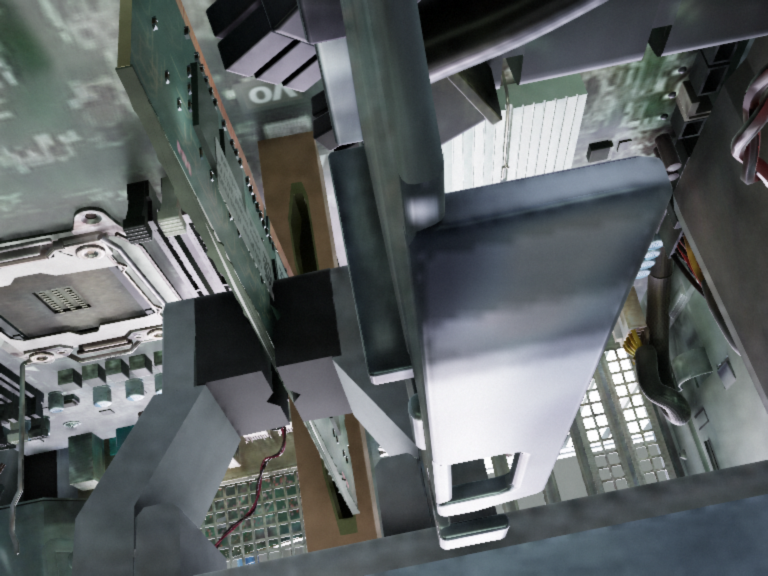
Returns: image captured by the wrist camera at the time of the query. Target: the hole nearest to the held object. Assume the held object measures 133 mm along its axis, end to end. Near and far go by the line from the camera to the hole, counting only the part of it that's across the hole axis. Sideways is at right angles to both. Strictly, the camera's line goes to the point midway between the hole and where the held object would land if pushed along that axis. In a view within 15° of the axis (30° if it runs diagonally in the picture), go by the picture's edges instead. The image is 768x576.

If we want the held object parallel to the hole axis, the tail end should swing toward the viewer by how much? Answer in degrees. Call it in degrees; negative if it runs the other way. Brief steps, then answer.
If it were straight, the held object would be seen about 16° from end-on
It's seen about 23° from end-on
Its tail end leans 23 - 16 = 7° away from the viewer, so its leading end points toward the viewer
Answer: 7
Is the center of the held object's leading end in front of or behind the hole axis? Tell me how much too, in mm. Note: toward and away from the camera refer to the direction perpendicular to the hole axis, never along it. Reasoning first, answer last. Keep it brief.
Leading end at x=347, y=450, hole at x=332, y=449
Gap along the axis ≈ 4.5 mm
Pushed straight in, it lands at x=349, y=455
Its miss has a component of 13.0 px toward the viewer
Scale that way ≈ 4.08 px/mm
Offset = 13.0 / 4.08 = 3.2 mm
Answer: in front, 3.2 mm
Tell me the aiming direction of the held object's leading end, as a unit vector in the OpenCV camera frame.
[0.13, 0.53, 0.84]
